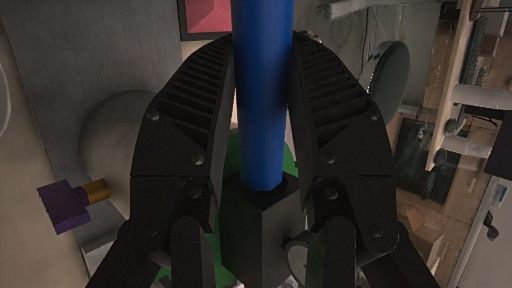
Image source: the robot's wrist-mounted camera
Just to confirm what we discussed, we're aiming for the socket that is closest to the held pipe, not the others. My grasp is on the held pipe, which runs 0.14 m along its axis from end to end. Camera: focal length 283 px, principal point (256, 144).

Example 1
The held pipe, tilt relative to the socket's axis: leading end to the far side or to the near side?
Far side
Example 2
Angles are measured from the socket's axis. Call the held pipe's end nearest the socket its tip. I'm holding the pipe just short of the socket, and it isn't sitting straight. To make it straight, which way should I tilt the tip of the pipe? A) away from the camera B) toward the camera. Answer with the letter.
B
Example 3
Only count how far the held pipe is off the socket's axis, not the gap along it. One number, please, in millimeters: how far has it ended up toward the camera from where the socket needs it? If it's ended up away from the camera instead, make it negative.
+3 mm
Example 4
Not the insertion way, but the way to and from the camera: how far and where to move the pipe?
3 mm farther from the camera
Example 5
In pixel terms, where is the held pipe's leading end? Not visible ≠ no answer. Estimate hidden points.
(261, 177)
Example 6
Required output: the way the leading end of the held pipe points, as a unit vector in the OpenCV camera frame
[0.01, 0.77, 0.63]
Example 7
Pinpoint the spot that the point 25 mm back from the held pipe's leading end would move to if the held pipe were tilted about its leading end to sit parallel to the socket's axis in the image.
(261, 135)
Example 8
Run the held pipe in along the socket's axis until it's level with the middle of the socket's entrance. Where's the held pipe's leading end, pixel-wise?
(261, 184)
